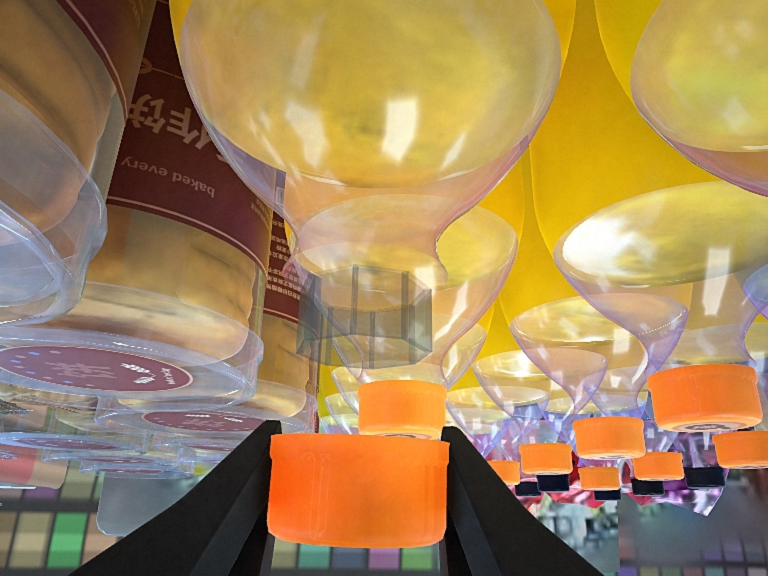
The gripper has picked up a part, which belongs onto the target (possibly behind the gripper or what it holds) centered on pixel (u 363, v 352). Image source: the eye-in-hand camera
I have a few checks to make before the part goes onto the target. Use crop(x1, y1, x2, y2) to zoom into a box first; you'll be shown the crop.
crop(220, 226, 570, 576)
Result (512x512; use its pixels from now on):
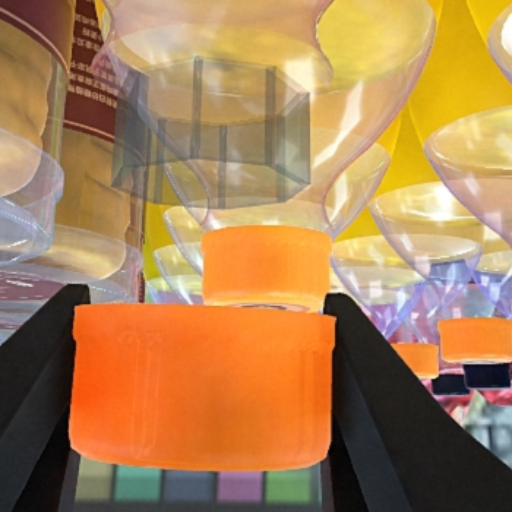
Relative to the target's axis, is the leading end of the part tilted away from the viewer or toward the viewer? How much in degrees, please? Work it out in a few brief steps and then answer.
If it were straight, the part would be seen about 83° from end-on
It's seen about 87° from end-on
Its back end leans 87 - 83 = 4° away from the viewer, so its leading end points toward the viewer
=> 4° toward
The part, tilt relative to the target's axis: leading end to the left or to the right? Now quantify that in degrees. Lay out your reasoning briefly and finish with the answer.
Leading end at (206, 313)
10 mm back along its center line: (201, 401)
If it were straight, that would be at (203, 401)
The difference has a component of 1.6 px to the left
At about 8.53 px/mm, that's 1.6 / 8.53 = 0.2 mm
Its back end leans asin(0.2 / 10) = 1° that way, so its leading end points to the right
=> 1° right
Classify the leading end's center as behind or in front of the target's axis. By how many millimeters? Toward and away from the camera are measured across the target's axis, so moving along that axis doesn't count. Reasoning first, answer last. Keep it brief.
Leading end at (206, 313), target at (209, 185)
Gap along the axis ≈ 16.6 mm
Pushed straight on, it lands at (210, 181)
Its miss has a component of 4.4 px toward the viewer
Scale that way ≈ 2.09 px/mm
Offset = 4.4 / 2.09 = 2.1 mm
=> 2.1 mm in front
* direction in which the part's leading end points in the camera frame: [0.04, -0.95, 0.30]
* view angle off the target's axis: 75°
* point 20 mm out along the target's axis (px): (204, 344)
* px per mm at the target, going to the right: 7.7
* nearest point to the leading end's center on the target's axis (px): (205, 316)
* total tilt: 4°
